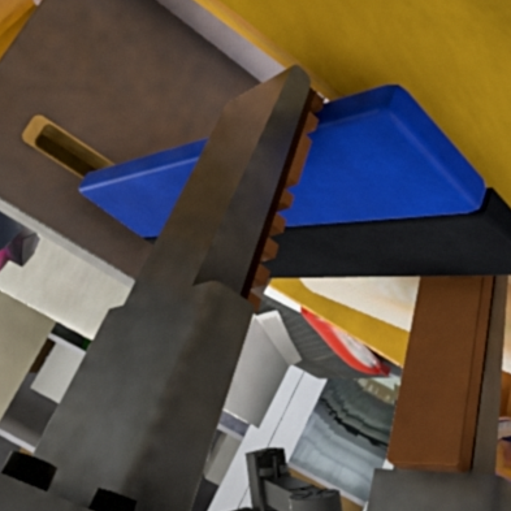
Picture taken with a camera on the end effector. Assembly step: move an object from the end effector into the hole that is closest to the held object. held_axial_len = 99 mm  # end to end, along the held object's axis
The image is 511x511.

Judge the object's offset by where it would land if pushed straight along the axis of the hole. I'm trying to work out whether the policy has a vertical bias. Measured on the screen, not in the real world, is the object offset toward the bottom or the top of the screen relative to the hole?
Bottom
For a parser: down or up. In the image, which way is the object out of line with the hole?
down
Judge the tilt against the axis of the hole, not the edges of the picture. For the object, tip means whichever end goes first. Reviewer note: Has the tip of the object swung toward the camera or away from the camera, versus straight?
The tip has swung 14° toward the camera.
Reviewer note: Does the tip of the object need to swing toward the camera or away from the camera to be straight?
The tip needs to swing 14° away from the camera.
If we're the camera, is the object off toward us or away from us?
away from us
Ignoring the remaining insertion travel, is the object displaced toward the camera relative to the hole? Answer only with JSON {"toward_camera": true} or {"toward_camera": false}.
{"toward_camera": false}
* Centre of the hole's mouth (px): [118, 184]
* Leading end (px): [150, 233]
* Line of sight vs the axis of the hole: 15 deg
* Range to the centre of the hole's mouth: 18.7 cm
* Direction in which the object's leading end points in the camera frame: [-0.62, 0.04, 0.78]
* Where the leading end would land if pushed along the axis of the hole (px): [139, 234]
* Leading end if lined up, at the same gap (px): [128, 179]
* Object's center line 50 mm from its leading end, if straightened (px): [224, 222]
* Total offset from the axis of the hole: 15.2 mm
